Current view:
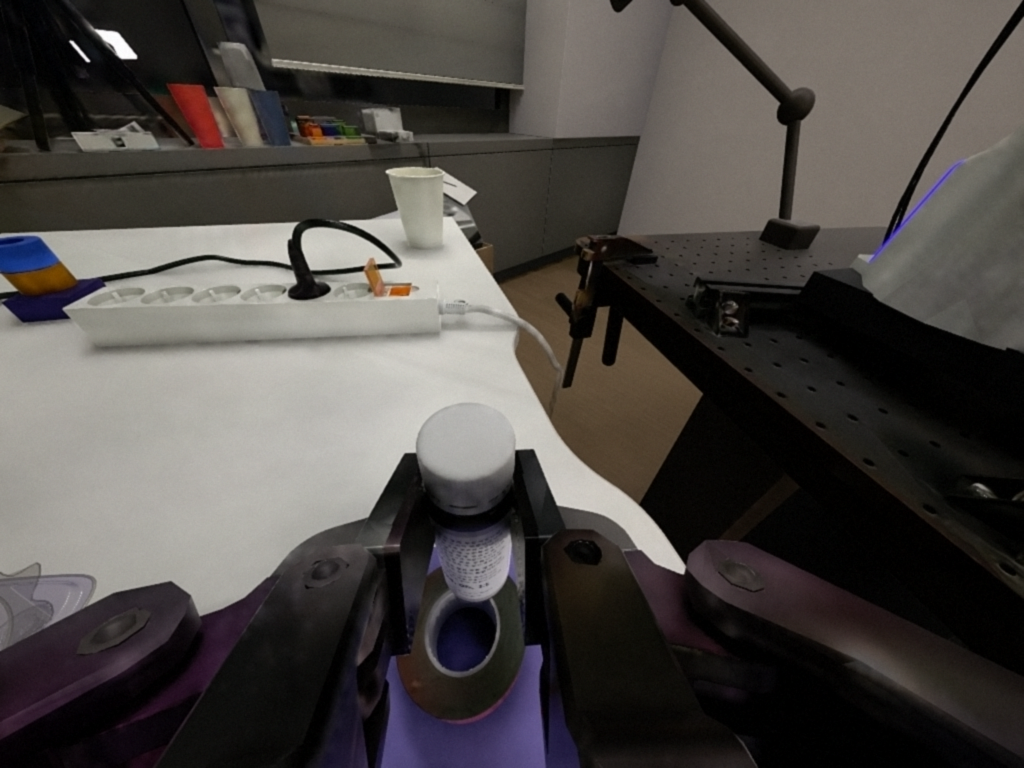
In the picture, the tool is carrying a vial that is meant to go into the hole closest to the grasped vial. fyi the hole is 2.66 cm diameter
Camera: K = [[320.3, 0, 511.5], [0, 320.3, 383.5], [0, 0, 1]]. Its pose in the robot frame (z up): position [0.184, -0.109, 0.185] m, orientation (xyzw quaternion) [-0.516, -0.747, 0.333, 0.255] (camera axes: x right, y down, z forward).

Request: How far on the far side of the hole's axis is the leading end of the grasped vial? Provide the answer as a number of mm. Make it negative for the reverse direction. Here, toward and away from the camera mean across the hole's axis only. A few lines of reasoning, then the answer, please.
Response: Leading end at (477, 567), hole at (462, 626)
Gap along the axis ≈ 26.4 mm
Pushed straight in, it lands at (479, 591)
Its miss has a component of 29.6 px farther from the camera
Scale that way ≈ 2.8 px/mm
Offset = 29.6 / 2.8 = 10.6 mm
=> 10.6

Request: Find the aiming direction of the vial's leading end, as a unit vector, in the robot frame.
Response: [-0.03, -0.02, -1.00]

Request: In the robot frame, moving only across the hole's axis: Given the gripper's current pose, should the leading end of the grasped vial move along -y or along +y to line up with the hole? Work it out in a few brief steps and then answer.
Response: Move right ≈ -8.6 mm, along [-0.57, 0.82, 0.00]
Move farther from the camera ≈ -10.6 mm, along [-0.82, -0.57, 0.00]
y: -8.6 × 0.82 + -10.6 × -0.57 = -1.0 mm
=> -y

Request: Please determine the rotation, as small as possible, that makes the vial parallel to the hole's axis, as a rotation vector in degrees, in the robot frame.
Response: [1, -2, 0]

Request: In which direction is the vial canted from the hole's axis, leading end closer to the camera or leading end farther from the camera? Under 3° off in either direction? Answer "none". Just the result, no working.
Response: none

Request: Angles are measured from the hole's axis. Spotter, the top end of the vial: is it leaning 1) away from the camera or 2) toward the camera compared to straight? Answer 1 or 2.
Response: 2

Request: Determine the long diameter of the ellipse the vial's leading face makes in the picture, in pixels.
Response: 70

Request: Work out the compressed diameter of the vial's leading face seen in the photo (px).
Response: 62

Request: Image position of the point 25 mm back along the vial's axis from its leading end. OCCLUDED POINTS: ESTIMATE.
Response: (474, 539)

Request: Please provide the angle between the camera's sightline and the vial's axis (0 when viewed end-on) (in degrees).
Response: 18

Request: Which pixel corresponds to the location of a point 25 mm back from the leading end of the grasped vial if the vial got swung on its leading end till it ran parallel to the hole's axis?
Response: (474, 537)
